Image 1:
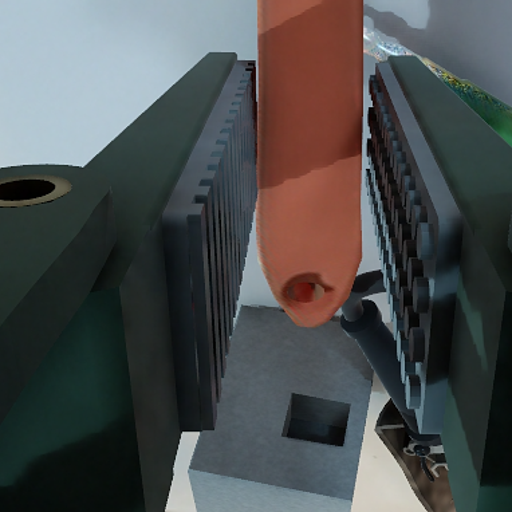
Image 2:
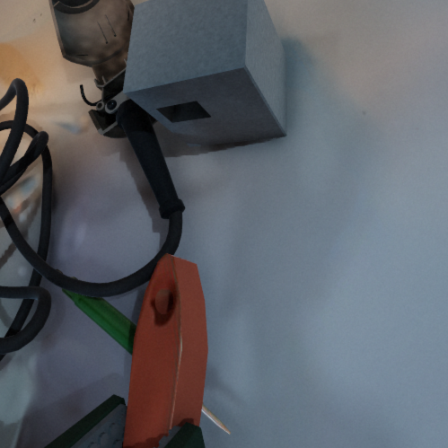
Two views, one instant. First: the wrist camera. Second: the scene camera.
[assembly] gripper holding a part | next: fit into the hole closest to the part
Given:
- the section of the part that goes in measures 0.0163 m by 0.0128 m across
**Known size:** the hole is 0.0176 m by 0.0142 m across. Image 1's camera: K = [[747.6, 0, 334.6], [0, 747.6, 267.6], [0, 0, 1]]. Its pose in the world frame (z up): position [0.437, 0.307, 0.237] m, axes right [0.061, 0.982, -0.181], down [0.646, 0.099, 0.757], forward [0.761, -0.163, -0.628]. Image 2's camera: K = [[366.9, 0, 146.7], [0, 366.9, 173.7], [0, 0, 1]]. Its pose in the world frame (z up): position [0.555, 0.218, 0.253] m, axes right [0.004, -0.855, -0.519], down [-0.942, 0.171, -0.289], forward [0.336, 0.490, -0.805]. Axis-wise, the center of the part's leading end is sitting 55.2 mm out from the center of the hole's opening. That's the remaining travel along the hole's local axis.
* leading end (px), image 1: (308, 304)
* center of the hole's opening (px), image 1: (316, 419)
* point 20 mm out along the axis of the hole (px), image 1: (319, 383)
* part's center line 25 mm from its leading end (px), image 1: (313, 239)
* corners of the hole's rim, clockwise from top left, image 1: (291, 392), (351, 403), (342, 448), (280, 436)
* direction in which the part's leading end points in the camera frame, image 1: [-0.07, 0.56, 0.83]
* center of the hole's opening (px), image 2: (183, 112)
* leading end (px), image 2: (180, 256)
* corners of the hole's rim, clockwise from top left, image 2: (155, 108), (196, 100), (211, 117), (172, 122)
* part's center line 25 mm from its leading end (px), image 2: (169, 335)
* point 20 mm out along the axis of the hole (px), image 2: (179, 161)
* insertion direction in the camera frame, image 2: [0.11, -0.96, 0.27]
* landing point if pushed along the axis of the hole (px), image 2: (192, 110)
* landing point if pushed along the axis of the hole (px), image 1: (302, 418)

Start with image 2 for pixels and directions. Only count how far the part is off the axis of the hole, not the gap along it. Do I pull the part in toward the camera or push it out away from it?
Push it out away from the camera, 2 mm.

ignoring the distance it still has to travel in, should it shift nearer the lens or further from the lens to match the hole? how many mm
further from the lens, 2 mm

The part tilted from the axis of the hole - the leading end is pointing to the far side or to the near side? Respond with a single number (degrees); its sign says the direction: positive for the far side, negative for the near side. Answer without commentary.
4

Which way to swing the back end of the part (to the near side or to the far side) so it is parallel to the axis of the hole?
far side

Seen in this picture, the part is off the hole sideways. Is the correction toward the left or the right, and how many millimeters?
Toward the left, 3 mm

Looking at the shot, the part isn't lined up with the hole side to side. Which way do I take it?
Left

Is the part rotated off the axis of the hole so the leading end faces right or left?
right

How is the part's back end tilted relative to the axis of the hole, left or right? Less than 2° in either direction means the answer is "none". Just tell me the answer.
left

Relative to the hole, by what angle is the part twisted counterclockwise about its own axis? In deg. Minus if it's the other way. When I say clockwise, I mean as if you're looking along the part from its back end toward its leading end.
12

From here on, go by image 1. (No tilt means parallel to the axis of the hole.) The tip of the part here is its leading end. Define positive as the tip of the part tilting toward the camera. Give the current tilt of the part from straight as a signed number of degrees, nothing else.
-5
